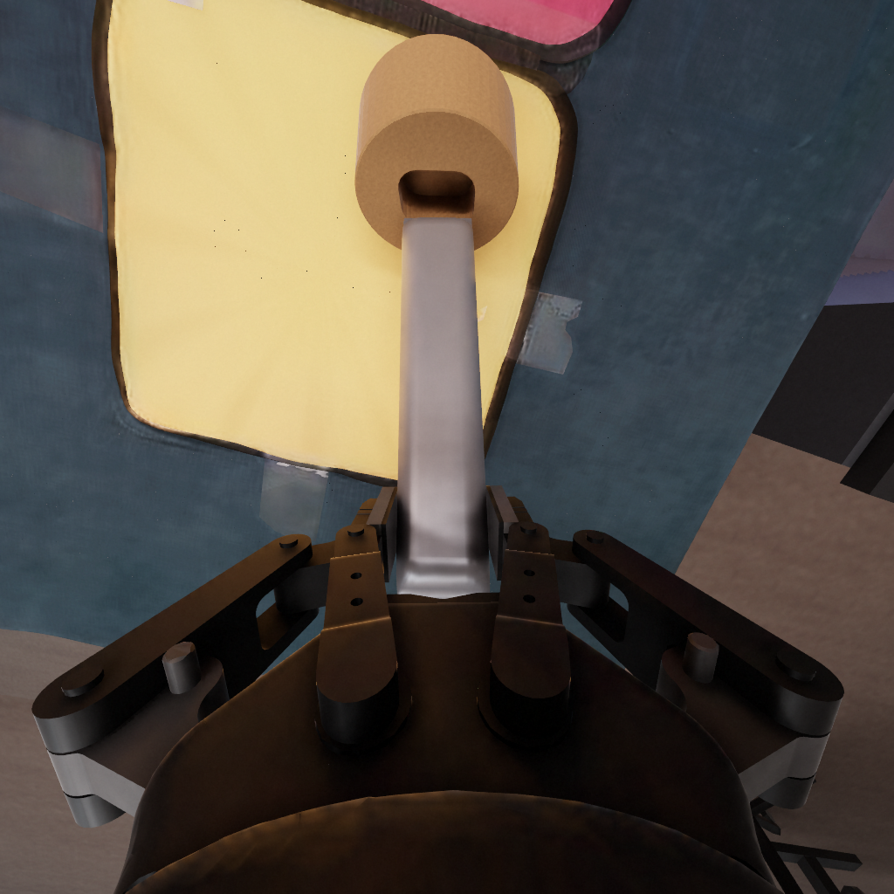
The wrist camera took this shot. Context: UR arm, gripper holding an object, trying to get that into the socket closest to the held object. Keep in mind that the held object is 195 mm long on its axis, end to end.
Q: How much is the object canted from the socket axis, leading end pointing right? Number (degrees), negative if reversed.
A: -1

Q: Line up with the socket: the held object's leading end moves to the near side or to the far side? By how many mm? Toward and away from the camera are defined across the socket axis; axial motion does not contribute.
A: near side, 10 mm

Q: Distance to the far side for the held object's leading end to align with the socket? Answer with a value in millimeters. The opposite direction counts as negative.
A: -10

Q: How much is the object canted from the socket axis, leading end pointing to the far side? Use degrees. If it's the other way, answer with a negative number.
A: 3
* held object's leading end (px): (437, 217)
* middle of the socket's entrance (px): (437, 200)
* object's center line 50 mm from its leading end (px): (439, 297)
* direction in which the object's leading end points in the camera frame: [-0.02, -0.96, 0.26]
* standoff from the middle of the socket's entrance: 0 mm
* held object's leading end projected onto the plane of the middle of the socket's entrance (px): (437, 217)
